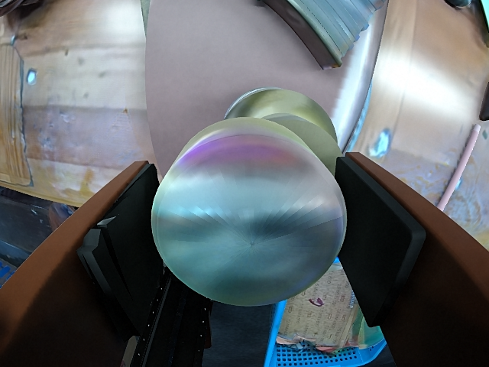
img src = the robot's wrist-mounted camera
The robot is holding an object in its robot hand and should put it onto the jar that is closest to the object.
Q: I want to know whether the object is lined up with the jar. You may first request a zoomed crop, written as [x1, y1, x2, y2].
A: [130, 30, 420, 320]
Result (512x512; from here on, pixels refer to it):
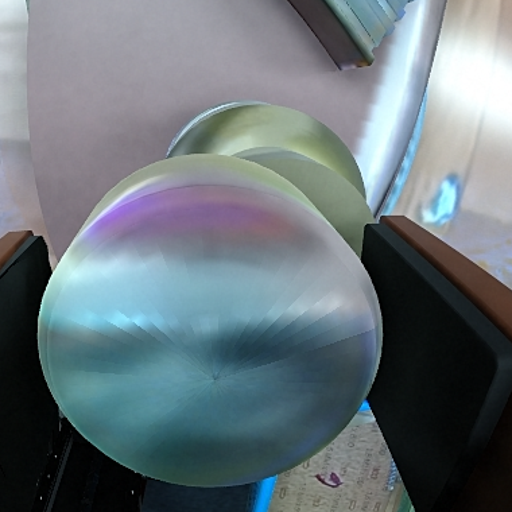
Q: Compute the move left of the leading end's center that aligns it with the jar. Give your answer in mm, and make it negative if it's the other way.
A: -15.4
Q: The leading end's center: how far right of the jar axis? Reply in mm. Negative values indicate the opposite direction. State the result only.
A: -15.4
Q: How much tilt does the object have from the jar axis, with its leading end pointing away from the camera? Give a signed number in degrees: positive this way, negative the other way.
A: -1.3
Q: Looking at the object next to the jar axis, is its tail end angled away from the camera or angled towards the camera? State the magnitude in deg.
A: Away, 1.3°
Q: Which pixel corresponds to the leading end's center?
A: (207, 297)
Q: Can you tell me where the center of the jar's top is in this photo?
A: (285, 256)
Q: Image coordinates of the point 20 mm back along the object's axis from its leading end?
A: (211, 367)
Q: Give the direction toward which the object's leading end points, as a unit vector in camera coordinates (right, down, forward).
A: [-0.02, -0.40, 0.92]
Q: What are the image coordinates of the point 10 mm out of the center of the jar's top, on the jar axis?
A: (295, 276)
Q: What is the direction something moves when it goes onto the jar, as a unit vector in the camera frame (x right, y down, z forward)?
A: [0.00, -0.38, 0.92]
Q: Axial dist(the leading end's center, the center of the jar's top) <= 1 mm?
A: No
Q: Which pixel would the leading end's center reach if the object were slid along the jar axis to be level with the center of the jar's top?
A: (206, 274)
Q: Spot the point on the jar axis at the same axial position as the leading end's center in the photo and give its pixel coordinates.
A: (295, 277)
